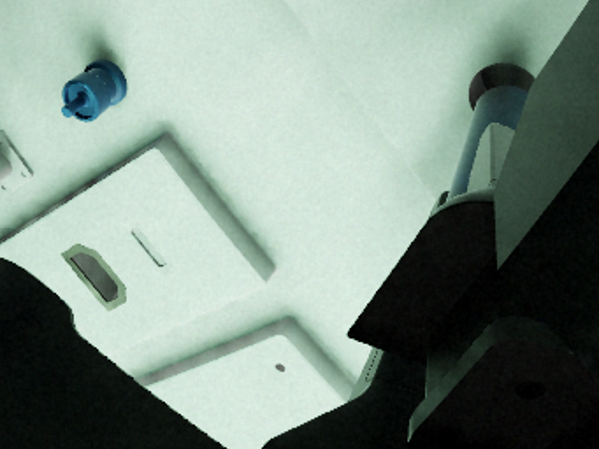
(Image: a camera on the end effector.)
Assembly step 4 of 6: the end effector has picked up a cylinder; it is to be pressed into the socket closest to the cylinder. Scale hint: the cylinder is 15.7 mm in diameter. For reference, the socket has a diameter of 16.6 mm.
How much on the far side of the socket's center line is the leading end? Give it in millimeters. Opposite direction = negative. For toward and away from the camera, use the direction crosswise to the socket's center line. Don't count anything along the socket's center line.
3

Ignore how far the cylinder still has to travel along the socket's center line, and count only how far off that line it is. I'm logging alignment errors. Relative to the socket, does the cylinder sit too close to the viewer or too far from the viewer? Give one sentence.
It sits too far from the viewer.
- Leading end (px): (509, 115)
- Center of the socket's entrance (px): (505, 97)
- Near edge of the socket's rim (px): (517, 65)
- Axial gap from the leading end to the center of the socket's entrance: 2 mm
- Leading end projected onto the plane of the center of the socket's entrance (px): (510, 110)
